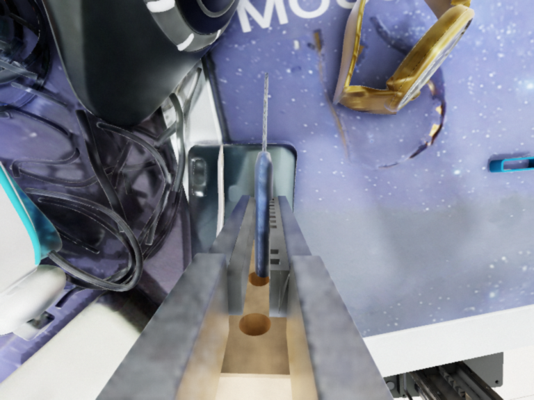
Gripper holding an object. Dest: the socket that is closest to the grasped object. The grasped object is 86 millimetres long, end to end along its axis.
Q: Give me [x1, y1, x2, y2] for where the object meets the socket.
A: [190, 180, 320, 310]
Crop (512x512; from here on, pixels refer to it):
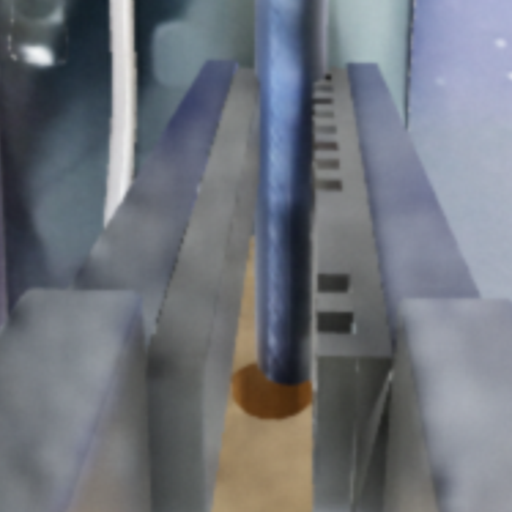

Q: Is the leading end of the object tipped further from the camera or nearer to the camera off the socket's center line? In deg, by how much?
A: Further, 4°

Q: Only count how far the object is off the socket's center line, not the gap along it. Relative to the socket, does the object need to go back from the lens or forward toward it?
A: Forward toward the lens, 4.7 mm.

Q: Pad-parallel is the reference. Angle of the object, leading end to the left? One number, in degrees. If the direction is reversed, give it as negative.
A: -1

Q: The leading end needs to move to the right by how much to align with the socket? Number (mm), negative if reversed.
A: -1.8

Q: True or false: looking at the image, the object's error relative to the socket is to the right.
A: True
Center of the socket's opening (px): (274, 387)
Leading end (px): (289, 362)
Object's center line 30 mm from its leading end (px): (292, 114)
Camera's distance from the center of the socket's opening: 9.8 cm
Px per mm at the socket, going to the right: 8.9

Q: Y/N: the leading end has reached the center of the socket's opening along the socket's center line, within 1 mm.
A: Yes
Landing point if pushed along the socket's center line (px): (289, 368)
